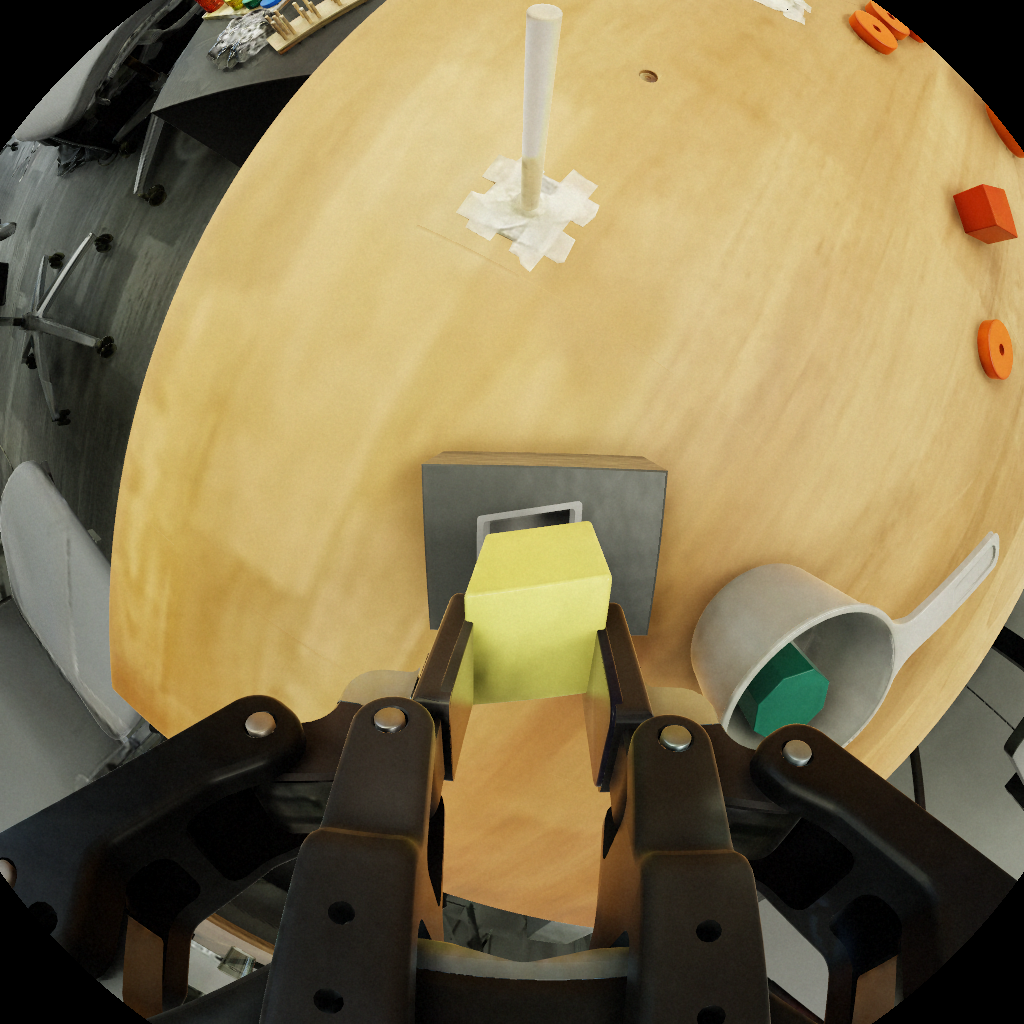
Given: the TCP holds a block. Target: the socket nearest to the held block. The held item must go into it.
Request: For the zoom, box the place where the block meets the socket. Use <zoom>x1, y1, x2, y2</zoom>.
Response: <zoom>430, 480, 710, 760</zoom>
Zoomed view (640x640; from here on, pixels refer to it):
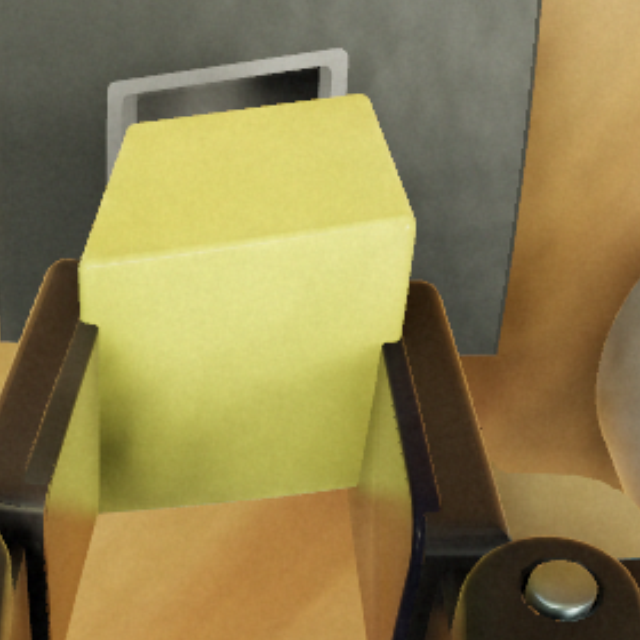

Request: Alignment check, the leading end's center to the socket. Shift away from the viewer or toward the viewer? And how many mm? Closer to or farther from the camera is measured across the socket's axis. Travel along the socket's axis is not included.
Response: 5.2 mm away

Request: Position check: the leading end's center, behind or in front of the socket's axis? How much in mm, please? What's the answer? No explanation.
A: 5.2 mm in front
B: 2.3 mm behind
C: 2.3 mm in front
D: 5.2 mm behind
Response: A

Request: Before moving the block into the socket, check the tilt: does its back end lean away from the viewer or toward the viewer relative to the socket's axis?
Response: Away

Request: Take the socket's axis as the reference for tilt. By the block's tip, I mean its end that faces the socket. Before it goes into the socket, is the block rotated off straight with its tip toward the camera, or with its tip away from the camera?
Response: It's rotated with its tip toward the camera.

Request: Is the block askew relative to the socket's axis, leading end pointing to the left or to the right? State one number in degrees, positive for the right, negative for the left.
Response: 0.2

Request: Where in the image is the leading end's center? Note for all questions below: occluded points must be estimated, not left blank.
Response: [244, 217]

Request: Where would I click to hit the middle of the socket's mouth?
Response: [223, 180]

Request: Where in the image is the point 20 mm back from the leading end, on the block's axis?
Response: [242, 304]

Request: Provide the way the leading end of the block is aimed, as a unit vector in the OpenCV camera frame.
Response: [0.06, -0.30, 0.95]

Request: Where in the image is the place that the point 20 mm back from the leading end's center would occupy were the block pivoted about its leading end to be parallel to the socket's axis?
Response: [243, 296]

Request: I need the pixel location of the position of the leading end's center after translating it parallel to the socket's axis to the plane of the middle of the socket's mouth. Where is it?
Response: [244, 146]

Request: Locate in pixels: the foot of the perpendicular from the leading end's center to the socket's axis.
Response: [218, 256]
